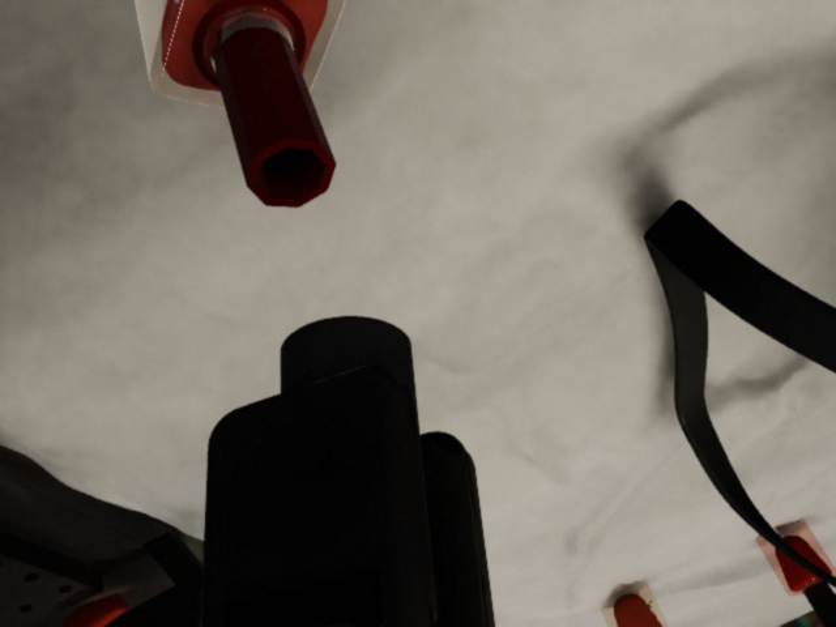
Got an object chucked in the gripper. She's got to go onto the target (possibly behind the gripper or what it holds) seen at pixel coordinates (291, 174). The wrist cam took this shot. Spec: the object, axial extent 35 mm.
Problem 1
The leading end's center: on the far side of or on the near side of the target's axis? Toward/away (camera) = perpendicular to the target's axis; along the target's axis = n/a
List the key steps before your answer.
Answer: Leading end at (346, 349), target at (291, 174)
Gap along the axis ≈ 25.6 mm
Pushed straight on, it lands at (303, 215)
Its miss has a component of 42.7 px to the far side
Scale that way ≈ 5.17 px/mm
Offset = 42.7 / 5.17 = 8.3 mm
Answer: far side
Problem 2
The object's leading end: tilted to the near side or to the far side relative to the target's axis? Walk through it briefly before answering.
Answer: If it were straight, the object would be seen about 54° from end-on
It's seen about 60° from end-on
Its tail end leans 60 - 54 = 6° to the far side, so its leading end points to the near side
Answer: near side
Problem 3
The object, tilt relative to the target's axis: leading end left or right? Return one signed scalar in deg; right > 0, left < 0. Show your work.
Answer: Leading end at (346, 349)
10 mm back along its center line: (349, 419)
If it were straight, that would be at (366, 412)
The difference has a component of 18.4 px left
At about 8.2 px/mm, that's 18.4 / 8.2 = 2.2 mm
Its tail end leans asin(2.2 / 10) = 13° that way, so its leading end points right
Answer: 13
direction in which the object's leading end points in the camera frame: [-0.09, -0.85, 0.53]
